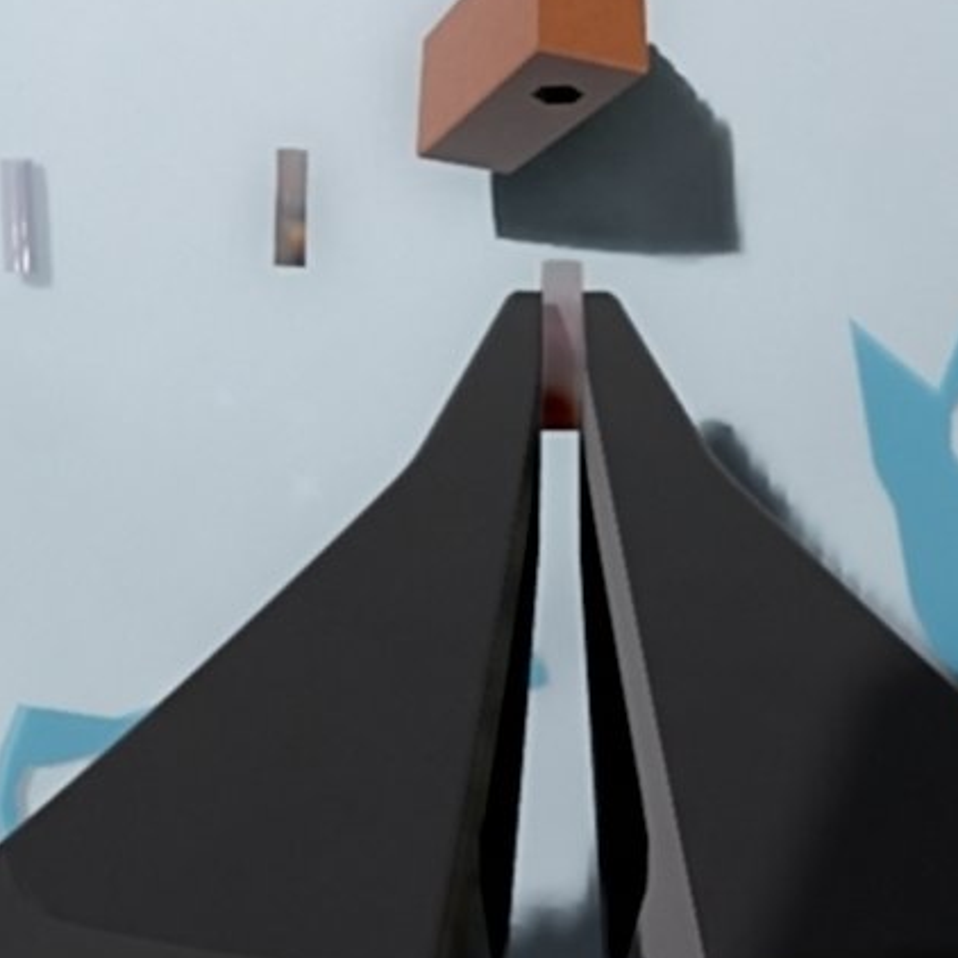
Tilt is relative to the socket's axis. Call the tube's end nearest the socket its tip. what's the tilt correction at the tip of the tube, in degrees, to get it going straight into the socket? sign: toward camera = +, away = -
-6°

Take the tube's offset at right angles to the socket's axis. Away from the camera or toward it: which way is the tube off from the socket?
away

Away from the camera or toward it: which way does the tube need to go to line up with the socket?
toward

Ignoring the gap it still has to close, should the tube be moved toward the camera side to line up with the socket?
Yes
